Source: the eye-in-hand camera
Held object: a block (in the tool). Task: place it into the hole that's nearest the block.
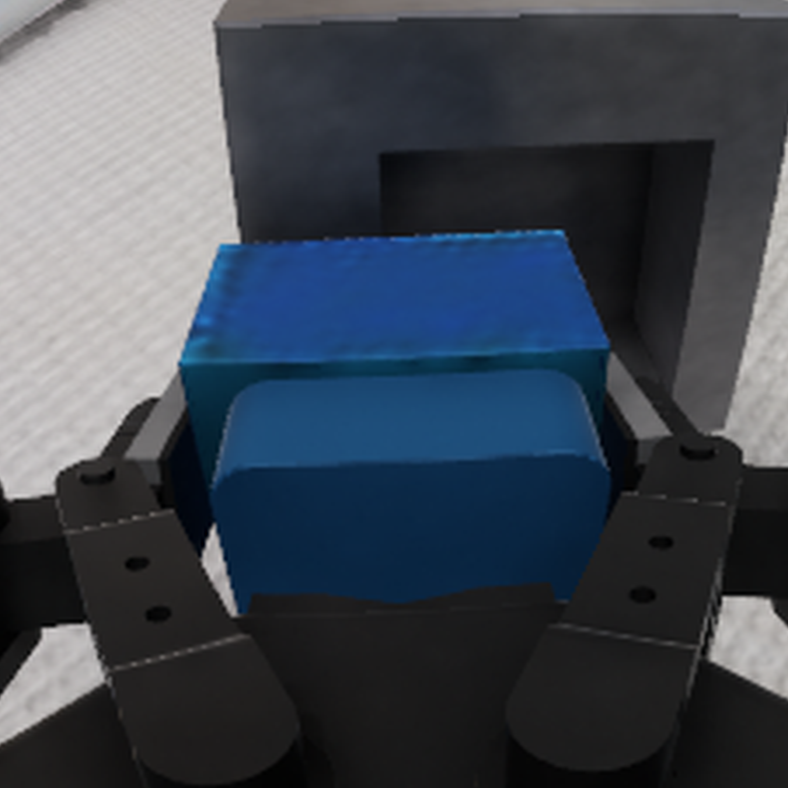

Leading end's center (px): [397, 380]
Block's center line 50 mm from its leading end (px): [403, 572]
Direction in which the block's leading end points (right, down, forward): [-0.04, -0.42, 0.91]
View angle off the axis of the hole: 36 degrees
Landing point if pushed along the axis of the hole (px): [394, 345]

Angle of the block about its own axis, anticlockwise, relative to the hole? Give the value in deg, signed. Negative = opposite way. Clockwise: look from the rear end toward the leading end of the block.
0

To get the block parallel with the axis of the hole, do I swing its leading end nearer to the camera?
Yes

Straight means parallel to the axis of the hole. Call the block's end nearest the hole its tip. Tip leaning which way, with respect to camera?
Away from the camera.

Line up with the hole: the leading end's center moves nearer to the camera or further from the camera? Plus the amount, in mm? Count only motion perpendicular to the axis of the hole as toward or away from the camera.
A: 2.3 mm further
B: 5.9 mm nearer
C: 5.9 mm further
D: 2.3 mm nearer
B

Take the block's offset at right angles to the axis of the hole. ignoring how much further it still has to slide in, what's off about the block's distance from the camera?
it's too far
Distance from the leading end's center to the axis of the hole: 32.8 mm
